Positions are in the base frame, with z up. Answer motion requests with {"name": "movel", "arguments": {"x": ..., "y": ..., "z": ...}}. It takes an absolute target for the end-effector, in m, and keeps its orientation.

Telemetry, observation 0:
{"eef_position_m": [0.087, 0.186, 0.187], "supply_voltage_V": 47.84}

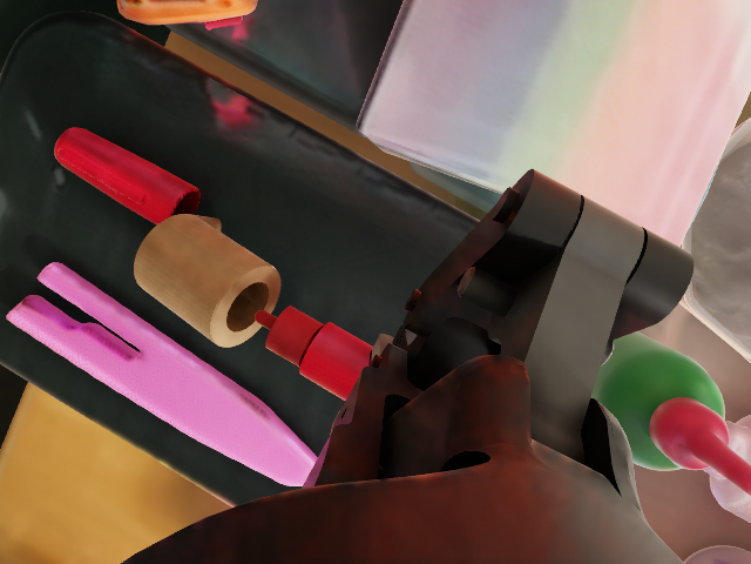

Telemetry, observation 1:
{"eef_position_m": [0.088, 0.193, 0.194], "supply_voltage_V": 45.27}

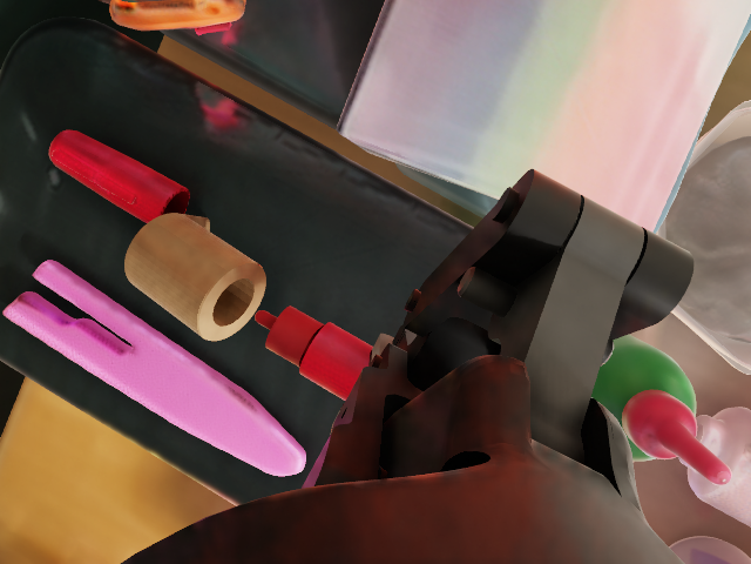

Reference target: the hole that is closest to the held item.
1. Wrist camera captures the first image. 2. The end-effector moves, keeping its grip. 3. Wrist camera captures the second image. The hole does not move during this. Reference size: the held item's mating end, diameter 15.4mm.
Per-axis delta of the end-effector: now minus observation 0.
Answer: [0.001, 0.007, 0.007]
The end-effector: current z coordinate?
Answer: 0.194
